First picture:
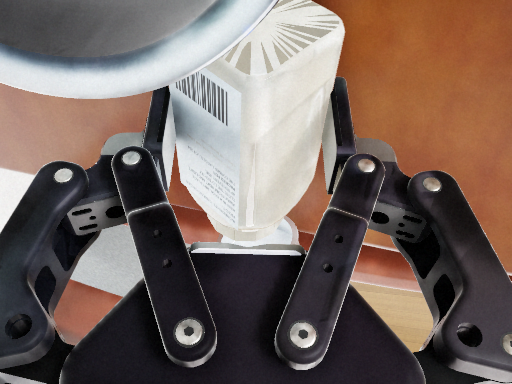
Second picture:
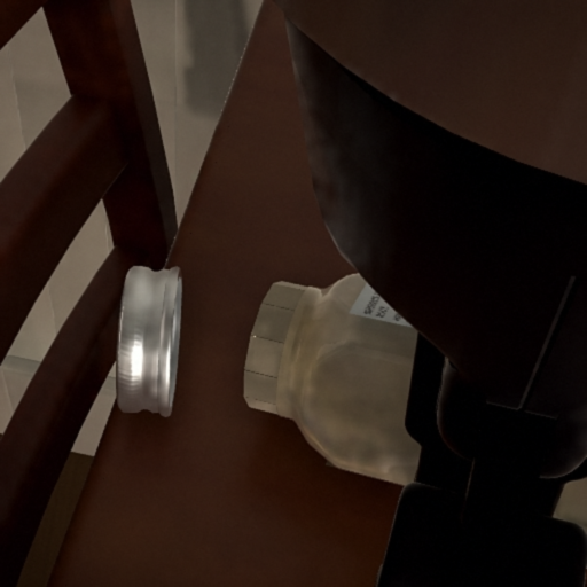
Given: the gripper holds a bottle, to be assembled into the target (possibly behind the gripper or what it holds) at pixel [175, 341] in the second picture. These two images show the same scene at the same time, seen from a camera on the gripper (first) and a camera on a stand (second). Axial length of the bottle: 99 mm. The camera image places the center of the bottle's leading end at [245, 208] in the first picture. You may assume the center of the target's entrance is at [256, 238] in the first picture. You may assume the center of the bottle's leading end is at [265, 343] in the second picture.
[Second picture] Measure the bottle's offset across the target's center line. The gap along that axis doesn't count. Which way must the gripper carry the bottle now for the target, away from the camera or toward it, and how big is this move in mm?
Away from the camera, 4 mm.
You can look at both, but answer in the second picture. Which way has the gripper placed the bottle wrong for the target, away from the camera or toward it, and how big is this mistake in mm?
Toward the camera, 4 mm.
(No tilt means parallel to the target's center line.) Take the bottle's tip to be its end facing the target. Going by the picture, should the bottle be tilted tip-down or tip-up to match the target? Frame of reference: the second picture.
tip-down
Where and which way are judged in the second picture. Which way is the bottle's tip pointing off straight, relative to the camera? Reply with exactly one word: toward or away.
away
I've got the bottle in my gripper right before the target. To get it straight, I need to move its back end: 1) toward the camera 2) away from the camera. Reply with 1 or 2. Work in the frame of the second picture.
2
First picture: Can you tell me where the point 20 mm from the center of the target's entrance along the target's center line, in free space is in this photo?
[247, 209]
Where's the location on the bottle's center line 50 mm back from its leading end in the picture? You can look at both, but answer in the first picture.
[249, 132]
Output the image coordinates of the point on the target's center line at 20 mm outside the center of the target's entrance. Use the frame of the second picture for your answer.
[248, 346]
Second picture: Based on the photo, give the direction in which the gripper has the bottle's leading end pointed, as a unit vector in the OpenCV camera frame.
[-0.95, -0.21, 0.22]
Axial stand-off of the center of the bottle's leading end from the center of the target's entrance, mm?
24 mm
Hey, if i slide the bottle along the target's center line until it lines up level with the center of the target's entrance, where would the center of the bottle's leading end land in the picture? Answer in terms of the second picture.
[174, 337]
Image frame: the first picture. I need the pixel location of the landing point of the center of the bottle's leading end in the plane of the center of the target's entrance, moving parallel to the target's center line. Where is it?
[256, 245]
